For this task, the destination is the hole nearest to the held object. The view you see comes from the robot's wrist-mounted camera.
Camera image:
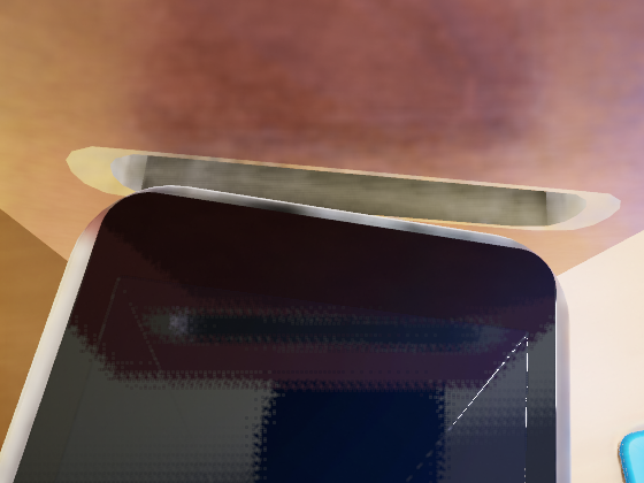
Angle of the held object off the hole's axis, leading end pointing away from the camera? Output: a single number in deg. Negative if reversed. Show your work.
If it were straight, the held object would be seen about 74° from end-on
It's seen about 69° from end-on
Its back end leans 74 - 69 = 5° nearer to the camera, so its leading end points further from the camera
Answer: 5

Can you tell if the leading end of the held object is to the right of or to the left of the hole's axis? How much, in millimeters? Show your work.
Leading end at (344, 217), hole at (361, 196)
Gap along the axis ≈ 2.5 mm
Pushed straight in, it lands at (346, 193)
Its miss has a component of 15.3 px to the left
Scale that way ≈ 10.05 px/mm
Offset = 15.3 / 10.05 = 1.5 mm
Answer: 1.5 mm left

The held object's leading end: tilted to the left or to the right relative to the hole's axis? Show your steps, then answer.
Leading end at (344, 217)
20 mm back along its center line: (309, 436)
If it were straight, that would be at (328, 438)
The difference has a component of 18.2 px to the left
At about 11.79 px/mm, that's 18.2 / 11.79 = 1.5 mm
Its back end leans asin(1.5 / 20) = 4° that way, so its leading end points to the right
Answer: right

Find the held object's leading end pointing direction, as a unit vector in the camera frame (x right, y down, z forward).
[0.08, -0.88, 0.47]

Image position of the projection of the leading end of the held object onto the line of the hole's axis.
(359, 220)

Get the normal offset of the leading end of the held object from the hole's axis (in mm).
1.6
